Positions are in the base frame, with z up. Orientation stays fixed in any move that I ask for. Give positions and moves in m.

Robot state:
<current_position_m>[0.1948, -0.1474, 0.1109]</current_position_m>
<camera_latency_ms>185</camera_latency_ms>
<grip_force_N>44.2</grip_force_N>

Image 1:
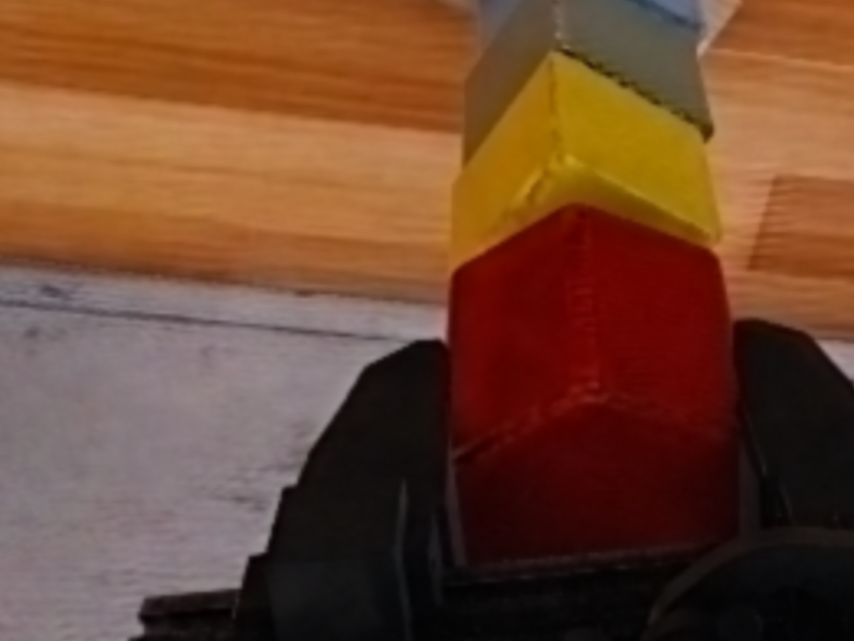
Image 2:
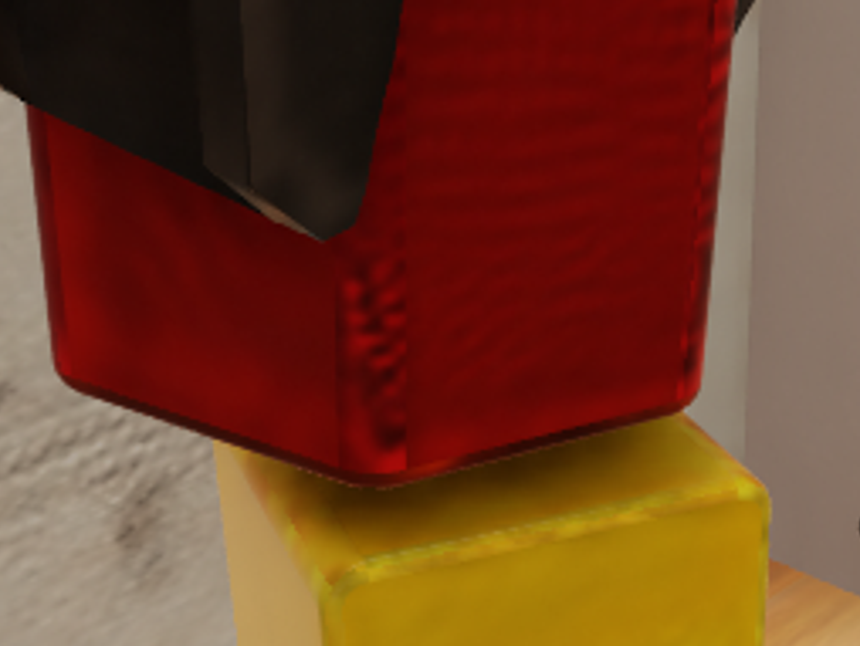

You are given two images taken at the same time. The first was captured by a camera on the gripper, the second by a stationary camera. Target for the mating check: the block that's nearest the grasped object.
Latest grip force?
44.2 N
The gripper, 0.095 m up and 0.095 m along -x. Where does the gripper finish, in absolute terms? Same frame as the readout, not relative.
[0.0998, -0.1474, 0.2059]
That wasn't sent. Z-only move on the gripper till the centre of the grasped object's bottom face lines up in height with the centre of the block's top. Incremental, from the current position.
[0.0000, 0.0000, -0.0049]
